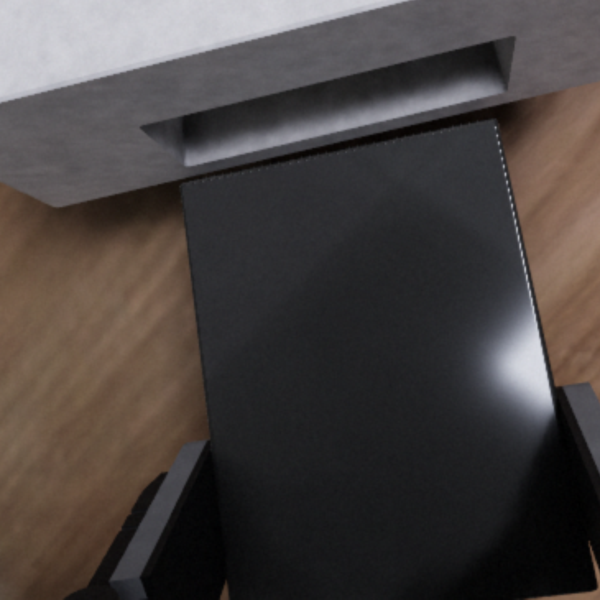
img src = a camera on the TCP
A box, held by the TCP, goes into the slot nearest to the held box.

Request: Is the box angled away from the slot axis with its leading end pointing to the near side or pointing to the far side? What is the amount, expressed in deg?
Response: 8° to the near side
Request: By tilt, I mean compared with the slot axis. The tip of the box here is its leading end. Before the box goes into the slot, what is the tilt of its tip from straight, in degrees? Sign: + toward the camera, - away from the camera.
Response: +8°
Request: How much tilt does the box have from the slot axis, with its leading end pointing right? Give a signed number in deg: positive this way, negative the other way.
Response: +1
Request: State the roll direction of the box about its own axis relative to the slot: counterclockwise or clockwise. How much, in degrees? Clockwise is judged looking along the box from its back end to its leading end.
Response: 2° counterclockwise
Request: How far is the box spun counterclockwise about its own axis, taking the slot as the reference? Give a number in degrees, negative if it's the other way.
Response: +2
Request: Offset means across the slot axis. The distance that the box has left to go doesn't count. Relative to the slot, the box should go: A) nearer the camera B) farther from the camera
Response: A
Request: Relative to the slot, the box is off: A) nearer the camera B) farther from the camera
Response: B
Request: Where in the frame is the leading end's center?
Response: [340, 157]
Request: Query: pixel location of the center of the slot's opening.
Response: [333, 108]
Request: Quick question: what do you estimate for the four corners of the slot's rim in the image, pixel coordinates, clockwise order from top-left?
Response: [137, 126], [516, 34], [507, 91], [186, 167]
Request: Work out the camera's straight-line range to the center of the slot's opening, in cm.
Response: 12.8 cm
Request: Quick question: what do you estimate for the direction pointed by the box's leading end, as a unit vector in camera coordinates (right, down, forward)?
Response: [-0.17, -0.97, 0.18]
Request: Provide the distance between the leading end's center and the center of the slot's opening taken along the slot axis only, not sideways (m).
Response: 0.004
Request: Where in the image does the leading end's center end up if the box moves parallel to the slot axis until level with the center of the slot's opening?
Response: [337, 140]
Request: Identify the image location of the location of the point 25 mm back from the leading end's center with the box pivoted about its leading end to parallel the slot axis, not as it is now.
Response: [361, 266]
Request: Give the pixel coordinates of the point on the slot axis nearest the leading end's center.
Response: [337, 126]
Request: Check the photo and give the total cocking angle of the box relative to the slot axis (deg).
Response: 8
